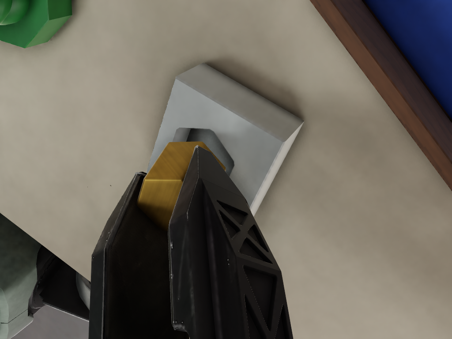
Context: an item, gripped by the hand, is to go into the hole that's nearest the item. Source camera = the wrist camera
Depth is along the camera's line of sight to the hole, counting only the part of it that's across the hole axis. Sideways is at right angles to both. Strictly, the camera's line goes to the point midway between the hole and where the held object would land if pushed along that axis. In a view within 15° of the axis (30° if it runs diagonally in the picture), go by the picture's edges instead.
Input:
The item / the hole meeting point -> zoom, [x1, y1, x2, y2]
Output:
[90, 60, 260, 230]
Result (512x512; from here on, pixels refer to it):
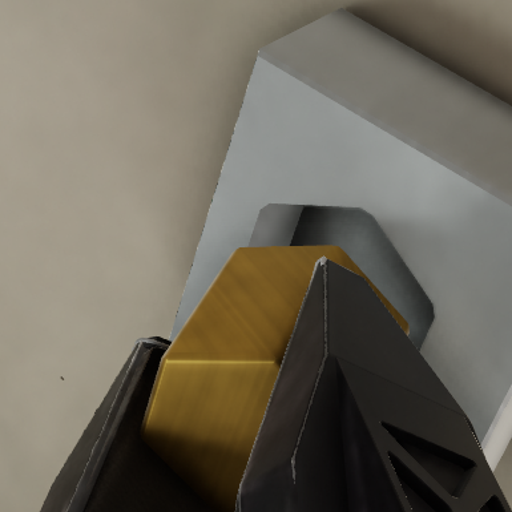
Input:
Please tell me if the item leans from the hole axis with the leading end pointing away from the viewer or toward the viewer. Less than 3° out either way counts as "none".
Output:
none
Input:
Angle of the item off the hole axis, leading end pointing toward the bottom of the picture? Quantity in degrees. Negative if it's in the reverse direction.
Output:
-14
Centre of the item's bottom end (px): (309, 323)
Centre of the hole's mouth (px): (330, 301)
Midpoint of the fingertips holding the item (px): (260, 320)
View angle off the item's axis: 40°
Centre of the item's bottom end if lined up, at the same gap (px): (308, 320)
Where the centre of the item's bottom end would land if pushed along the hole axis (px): (332, 304)
